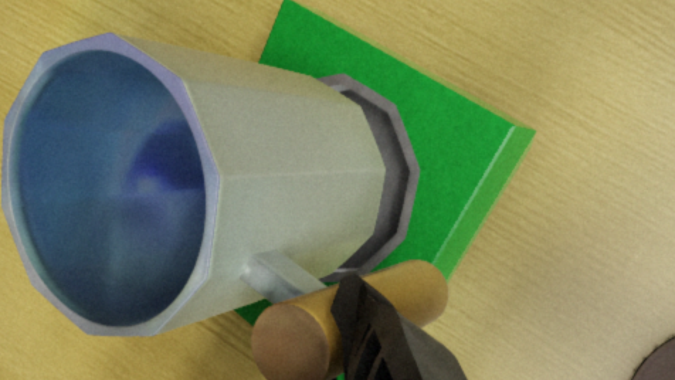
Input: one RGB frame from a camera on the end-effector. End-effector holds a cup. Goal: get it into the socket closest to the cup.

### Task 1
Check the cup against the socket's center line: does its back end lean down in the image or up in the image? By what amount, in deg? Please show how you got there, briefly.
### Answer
Leading end at (294, 180)
50 mm back along its center line: (218, 185)
If it were straight, that would be at (210, 180)
The difference has a component of 5.2 px down in the image
At about 2.96 px/mm, that's 5.2 / 2.96 = 1.8 mm
Its back end leans asin(1.8 / 50) = 2° that way, so its leading end points up in the image
Answer: down, 2 degrees
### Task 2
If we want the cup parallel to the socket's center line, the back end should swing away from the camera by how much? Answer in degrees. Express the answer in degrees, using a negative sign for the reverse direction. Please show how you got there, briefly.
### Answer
If it were straight, the cup would be seen about 35° from end-on
It's seen about 31° from end-on
Its back end leans 35 - 31 = 4° towards the camera, so its leading end points away from the camera
Answer: 4
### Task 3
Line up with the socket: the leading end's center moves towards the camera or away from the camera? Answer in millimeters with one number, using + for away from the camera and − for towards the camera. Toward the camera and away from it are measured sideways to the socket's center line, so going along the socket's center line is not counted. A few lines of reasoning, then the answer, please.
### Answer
Leading end at (294, 180), socket at (323, 181)
Gap along the axis ≈ 39.5 mm
Pushed straight in, it lands at (344, 180)
Its miss has a component of 20.7 px towards the camera
Scale that way ≈ 1.85 px/mm
Offset = 20.7 / 1.85 = 11.2 mm
Answer: 11.2
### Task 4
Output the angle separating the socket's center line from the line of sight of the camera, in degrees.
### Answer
33 degrees
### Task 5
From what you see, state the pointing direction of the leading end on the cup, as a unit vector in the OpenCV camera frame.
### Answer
[0.49, -0.17, 0.86]
